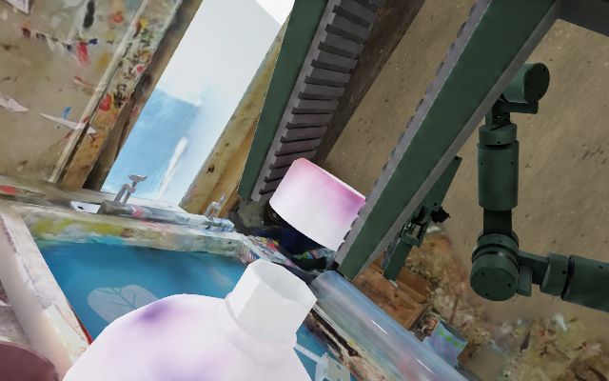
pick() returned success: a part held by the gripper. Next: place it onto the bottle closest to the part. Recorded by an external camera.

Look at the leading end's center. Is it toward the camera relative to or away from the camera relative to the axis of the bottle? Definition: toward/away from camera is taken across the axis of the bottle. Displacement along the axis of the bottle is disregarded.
Away

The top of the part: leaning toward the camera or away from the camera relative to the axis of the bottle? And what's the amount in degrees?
0°

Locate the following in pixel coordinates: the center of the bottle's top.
(284, 282)

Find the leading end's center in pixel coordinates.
(308, 225)

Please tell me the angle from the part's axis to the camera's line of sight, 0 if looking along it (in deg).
79°

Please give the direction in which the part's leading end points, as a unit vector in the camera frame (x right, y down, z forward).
[-0.53, 0.84, 0.12]

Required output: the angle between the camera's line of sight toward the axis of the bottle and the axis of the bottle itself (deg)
70°

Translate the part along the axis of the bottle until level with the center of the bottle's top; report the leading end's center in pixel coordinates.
(279, 271)

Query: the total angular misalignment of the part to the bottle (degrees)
1°
